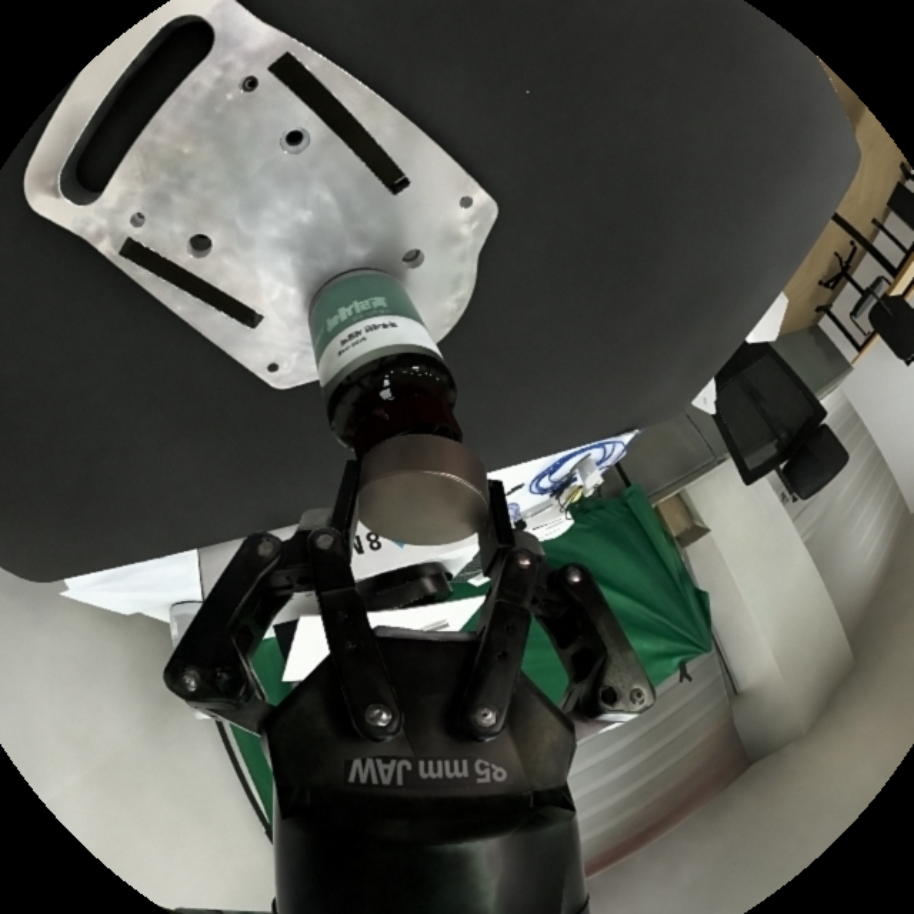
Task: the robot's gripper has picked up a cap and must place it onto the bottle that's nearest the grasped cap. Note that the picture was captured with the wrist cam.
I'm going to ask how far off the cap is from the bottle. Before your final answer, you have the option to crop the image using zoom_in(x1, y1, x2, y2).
zoom_in(290, 370, 490, 570)
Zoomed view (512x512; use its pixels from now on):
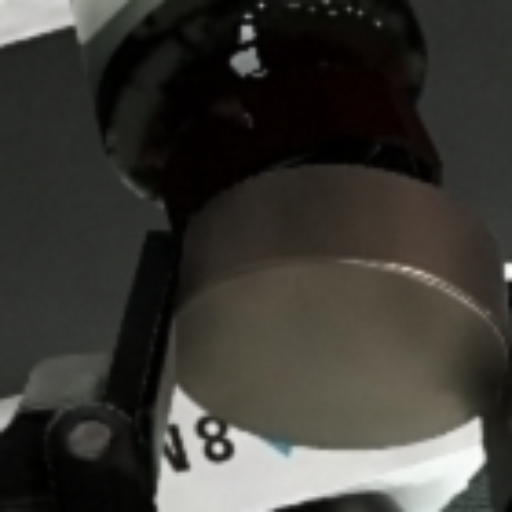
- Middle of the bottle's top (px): (314, 224)
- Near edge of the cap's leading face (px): (313, 164)
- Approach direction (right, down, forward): [-0.37, -0.82, 0.44]
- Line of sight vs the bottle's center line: 61.1°
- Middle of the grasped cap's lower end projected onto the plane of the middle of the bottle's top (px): (318, 221)
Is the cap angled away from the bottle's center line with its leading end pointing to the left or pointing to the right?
Right
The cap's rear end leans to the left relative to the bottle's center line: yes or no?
Yes
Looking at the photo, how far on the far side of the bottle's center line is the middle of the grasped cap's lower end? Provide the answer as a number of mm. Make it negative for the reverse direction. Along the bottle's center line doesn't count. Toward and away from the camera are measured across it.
-0.7
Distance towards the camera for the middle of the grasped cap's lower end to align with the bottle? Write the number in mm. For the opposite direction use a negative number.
-0.7
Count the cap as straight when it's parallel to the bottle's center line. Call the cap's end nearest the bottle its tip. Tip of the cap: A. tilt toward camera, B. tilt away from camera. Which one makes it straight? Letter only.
A
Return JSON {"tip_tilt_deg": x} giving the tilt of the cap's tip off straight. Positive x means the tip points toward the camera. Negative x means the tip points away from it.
{"tip_tilt_deg": -15.2}
